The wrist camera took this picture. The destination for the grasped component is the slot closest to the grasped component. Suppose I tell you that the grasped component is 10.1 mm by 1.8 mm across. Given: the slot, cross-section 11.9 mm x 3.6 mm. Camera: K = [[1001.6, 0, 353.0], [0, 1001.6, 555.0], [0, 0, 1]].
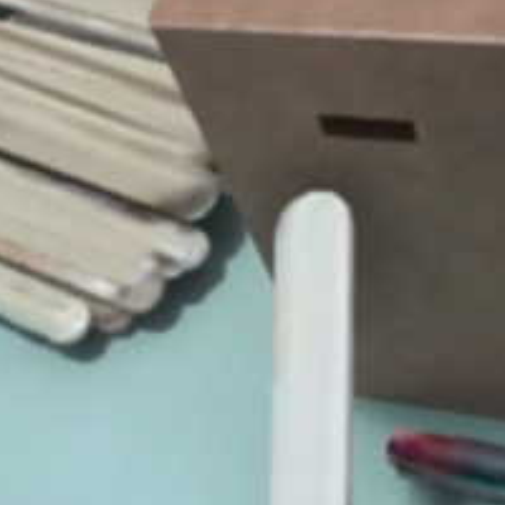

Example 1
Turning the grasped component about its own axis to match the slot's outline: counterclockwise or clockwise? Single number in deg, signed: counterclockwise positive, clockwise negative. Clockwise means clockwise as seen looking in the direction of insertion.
-10.9
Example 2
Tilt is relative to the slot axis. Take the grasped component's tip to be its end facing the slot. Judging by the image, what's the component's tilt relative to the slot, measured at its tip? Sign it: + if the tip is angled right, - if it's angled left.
-15.7°
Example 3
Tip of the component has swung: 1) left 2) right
1
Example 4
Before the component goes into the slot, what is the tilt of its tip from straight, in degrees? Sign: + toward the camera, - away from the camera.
+2.8°
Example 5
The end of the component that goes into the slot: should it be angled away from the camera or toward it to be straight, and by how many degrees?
Away from the camera, 2.8°
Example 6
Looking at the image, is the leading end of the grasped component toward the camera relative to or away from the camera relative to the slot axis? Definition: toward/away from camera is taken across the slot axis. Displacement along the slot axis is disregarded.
Away
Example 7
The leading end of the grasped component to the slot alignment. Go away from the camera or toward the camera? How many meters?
Toward, 0.0084 m
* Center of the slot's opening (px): [367, 128]
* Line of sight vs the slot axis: 52.2°
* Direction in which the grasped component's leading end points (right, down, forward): [0.01, -0.98, 0.18]
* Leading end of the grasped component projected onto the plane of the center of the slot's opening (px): [325, 160]
